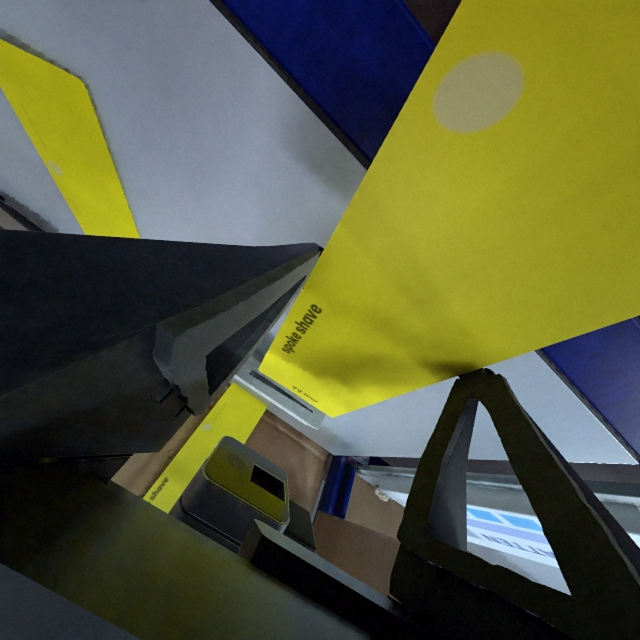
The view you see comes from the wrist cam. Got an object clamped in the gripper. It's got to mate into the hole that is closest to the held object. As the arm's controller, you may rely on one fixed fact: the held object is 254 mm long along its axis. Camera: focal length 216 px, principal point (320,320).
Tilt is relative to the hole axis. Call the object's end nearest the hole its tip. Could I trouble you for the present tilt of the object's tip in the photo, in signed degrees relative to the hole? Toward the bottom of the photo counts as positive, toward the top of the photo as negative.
+14.1°
